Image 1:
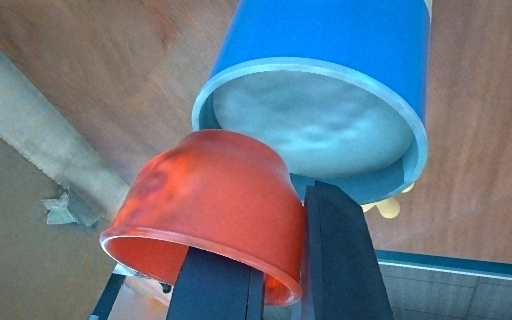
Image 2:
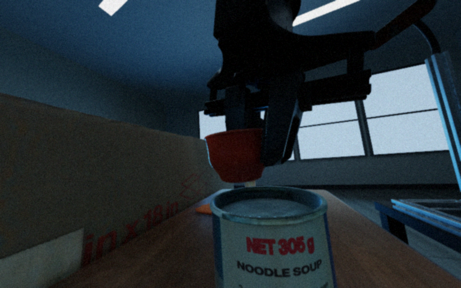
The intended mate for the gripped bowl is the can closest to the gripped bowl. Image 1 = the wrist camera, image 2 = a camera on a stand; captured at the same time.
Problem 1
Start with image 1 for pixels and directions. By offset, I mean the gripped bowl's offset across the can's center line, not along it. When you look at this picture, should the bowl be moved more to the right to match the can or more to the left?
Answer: right
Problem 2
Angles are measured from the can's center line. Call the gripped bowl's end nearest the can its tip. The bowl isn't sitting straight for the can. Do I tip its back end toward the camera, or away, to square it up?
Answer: Toward
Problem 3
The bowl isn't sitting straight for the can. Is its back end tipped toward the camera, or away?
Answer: Away
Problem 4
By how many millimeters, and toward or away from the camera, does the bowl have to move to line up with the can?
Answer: 2.2 mm away from the camera.
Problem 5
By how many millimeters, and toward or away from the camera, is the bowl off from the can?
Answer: 2.2 mm toward the camera.
